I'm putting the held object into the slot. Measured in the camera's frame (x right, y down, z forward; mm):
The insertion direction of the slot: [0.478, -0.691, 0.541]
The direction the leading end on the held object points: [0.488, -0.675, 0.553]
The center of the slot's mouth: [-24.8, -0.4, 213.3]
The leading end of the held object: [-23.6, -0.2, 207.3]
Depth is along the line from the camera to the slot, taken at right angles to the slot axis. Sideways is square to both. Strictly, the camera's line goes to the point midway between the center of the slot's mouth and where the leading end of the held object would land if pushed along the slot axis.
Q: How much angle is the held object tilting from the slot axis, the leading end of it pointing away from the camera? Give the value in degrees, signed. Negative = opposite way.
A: 1
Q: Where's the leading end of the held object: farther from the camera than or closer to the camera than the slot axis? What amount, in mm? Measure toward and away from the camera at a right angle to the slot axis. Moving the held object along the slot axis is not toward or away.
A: 5.4 mm closer
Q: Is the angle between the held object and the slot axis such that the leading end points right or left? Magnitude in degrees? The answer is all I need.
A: 1° right
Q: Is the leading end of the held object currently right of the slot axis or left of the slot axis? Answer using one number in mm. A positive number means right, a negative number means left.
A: 0.5
